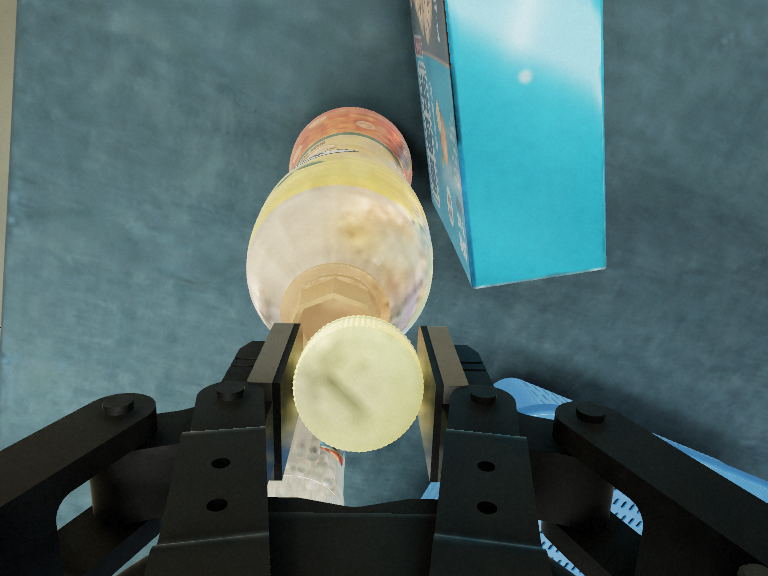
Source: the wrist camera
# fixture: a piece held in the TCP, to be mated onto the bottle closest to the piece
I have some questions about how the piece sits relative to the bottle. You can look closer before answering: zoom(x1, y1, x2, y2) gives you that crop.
zoom(230, 250, 450, 470)
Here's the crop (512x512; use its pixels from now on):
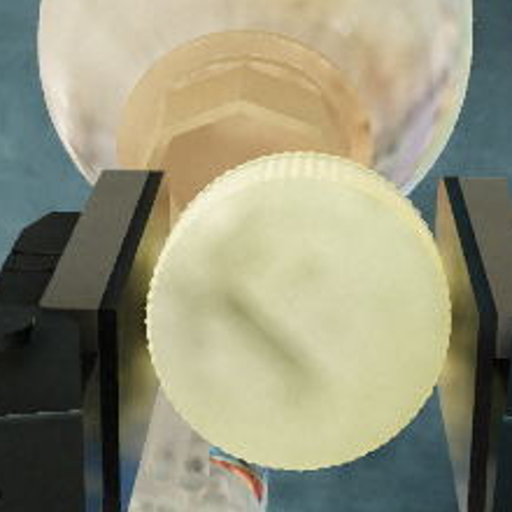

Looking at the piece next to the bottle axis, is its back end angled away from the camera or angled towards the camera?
Towards

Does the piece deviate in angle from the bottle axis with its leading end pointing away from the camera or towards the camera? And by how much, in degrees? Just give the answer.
Away, 20°

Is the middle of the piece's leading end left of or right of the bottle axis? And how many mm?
Right, 7 mm

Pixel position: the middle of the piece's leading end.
(301, 294)

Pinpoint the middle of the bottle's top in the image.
(242, 198)

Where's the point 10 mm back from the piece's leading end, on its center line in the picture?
(301, 315)

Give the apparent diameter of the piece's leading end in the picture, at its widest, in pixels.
289 px

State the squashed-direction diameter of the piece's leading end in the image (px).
282 px

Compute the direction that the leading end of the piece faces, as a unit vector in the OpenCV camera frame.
[-0.04, -0.07, 1.00]

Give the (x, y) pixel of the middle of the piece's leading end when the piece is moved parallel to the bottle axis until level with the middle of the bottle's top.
(299, 212)
